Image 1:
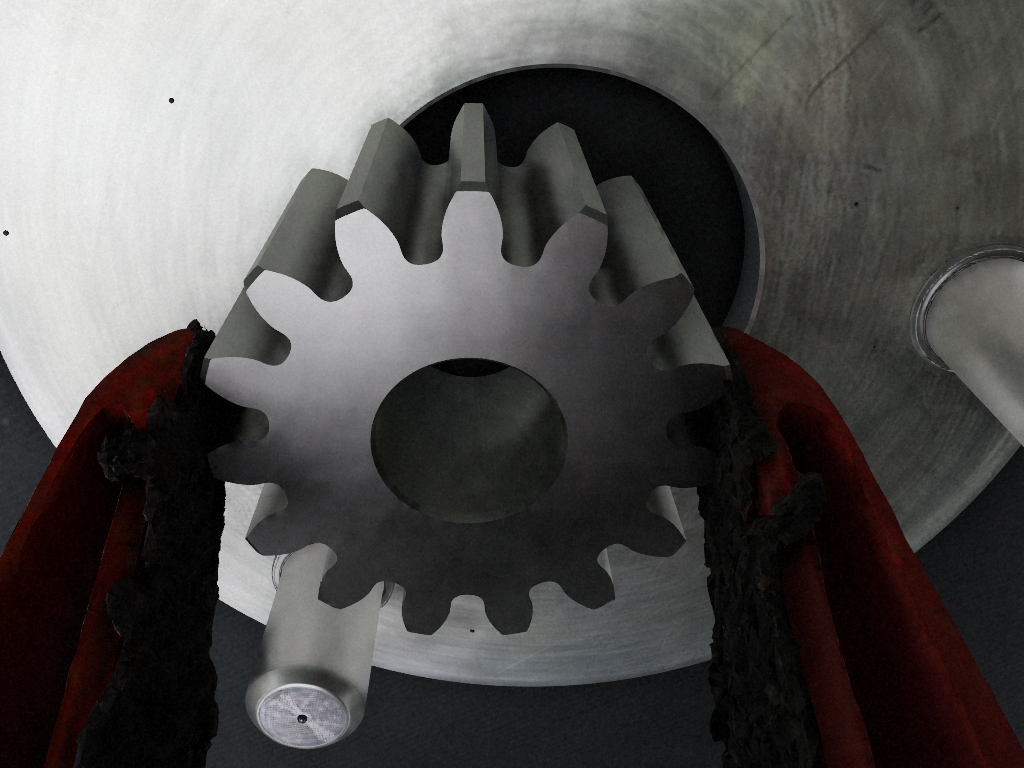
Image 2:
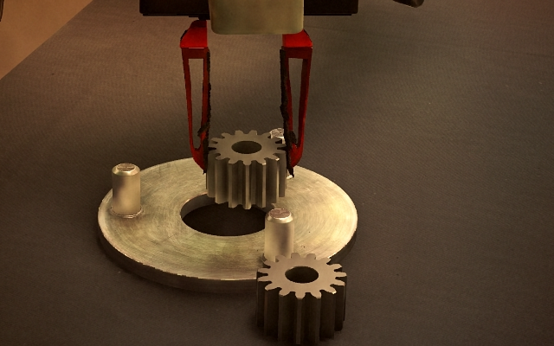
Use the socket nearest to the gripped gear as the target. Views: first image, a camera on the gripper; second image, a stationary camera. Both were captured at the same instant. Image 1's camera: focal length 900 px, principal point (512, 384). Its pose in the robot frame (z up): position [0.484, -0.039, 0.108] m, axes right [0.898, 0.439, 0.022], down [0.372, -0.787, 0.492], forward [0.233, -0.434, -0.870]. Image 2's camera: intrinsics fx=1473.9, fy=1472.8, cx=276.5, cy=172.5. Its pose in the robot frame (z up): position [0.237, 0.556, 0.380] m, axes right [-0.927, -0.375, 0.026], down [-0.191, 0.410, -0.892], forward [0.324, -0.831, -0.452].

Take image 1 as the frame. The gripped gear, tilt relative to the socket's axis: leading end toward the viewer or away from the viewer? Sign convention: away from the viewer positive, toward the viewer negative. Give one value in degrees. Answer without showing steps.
0.0
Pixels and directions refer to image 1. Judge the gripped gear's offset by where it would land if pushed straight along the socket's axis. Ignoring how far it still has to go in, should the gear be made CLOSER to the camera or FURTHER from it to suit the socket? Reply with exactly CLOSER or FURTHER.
FURTHER
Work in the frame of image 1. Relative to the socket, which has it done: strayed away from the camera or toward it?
toward
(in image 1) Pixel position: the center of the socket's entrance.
(550, 287)
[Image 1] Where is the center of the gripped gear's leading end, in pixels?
(471, 311)
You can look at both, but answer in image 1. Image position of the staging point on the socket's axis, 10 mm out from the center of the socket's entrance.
(556, 323)
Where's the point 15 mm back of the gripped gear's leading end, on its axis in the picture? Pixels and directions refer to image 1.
(470, 382)
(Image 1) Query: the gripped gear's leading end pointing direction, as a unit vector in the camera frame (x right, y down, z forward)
[-0.03, -0.49, 0.87]
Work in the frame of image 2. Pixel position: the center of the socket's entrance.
(228, 212)
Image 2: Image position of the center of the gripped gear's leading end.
(246, 190)
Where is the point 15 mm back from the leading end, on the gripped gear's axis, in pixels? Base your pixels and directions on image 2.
(246, 164)
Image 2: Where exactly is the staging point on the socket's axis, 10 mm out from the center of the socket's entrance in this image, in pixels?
(228, 195)
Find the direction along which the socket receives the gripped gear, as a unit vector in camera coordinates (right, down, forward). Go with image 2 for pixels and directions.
[-0.03, 0.89, 0.45]
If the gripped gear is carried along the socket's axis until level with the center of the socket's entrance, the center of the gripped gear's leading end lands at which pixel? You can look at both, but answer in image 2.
(245, 215)
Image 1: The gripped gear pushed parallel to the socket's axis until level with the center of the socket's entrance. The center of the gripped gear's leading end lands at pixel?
(473, 257)
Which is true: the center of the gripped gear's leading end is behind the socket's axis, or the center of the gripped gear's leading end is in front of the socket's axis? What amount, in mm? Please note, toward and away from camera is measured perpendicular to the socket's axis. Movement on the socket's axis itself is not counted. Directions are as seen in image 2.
In front, 3 mm
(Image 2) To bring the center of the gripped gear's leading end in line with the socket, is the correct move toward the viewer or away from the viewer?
Away
